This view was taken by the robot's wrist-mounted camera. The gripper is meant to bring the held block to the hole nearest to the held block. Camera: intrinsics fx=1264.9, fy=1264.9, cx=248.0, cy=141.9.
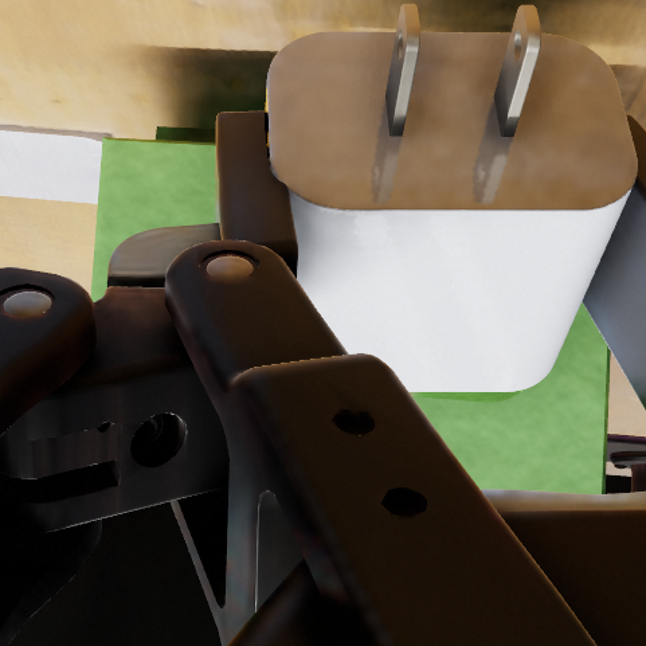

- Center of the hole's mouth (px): (406, 305)
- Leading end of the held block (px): (403, 306)
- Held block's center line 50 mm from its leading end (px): (460, 66)
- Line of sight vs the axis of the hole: 1.5°
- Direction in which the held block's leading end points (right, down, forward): [-0.03, 0.63, 0.78]
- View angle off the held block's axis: 32.6°
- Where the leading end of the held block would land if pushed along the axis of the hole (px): (404, 302)
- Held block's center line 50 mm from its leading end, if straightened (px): (400, 318)
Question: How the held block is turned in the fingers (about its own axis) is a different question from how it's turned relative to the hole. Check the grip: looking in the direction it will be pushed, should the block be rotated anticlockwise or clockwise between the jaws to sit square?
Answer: It should be rotated anticlockwise between the jaws.
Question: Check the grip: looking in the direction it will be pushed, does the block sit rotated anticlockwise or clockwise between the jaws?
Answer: It sits rotated clockwise between the jaws.
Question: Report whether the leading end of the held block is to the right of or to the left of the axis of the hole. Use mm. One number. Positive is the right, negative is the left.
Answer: -0.3
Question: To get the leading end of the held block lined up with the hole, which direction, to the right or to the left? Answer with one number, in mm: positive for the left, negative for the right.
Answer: -0.3
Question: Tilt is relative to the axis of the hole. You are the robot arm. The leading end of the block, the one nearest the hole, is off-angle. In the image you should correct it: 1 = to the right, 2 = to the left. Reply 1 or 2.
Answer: 1
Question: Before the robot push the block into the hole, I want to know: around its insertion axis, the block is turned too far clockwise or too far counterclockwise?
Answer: Too far counterclockwise
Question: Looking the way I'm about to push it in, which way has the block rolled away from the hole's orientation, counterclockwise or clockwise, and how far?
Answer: Counterclockwise, 6.4°.
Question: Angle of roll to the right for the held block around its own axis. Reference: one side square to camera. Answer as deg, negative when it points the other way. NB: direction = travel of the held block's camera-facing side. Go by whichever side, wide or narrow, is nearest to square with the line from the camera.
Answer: 16.6
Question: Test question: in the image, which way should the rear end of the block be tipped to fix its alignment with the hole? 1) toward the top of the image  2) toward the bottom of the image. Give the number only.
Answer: 2
